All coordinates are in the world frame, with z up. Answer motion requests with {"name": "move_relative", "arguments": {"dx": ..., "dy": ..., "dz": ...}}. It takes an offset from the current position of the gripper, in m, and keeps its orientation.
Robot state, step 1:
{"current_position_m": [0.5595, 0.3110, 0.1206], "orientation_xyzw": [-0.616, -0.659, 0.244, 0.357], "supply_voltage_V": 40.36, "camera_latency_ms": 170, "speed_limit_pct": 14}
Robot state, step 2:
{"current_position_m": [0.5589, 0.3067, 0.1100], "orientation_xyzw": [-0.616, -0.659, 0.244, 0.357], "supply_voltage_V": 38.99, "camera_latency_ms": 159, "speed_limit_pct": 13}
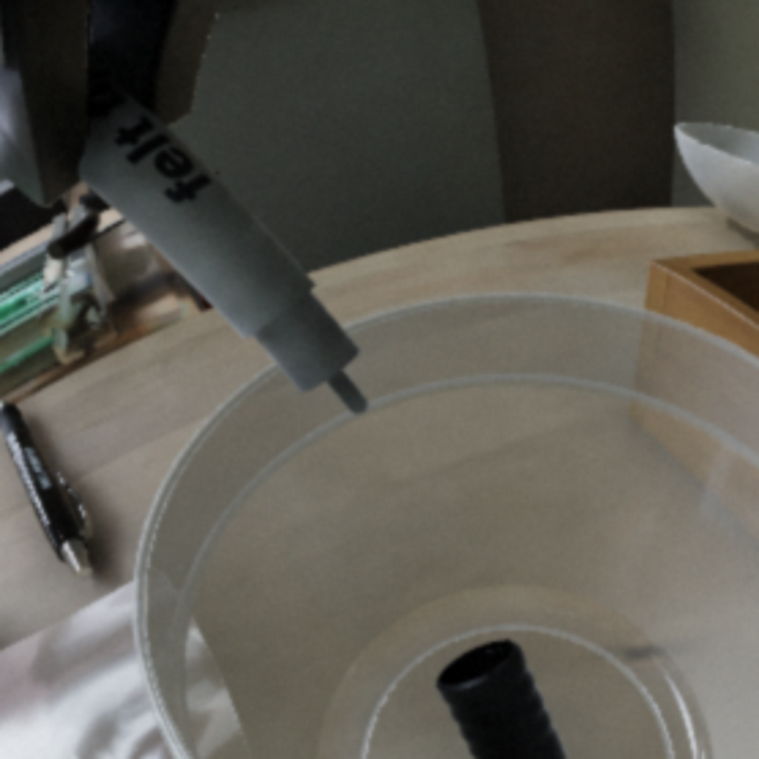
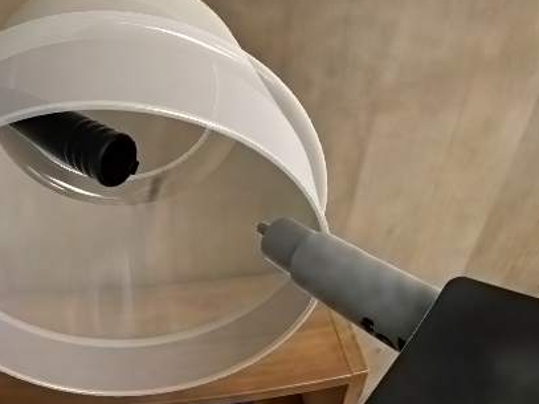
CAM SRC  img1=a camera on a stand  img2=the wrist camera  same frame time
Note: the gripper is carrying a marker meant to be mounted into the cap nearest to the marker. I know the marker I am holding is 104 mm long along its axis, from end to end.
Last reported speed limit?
13%
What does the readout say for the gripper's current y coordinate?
0.3067 m
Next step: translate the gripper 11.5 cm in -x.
{"name": "move_relative", "arguments": {"dx": -0.1150, "dy": 0.0000, "dz": 0.0000}}
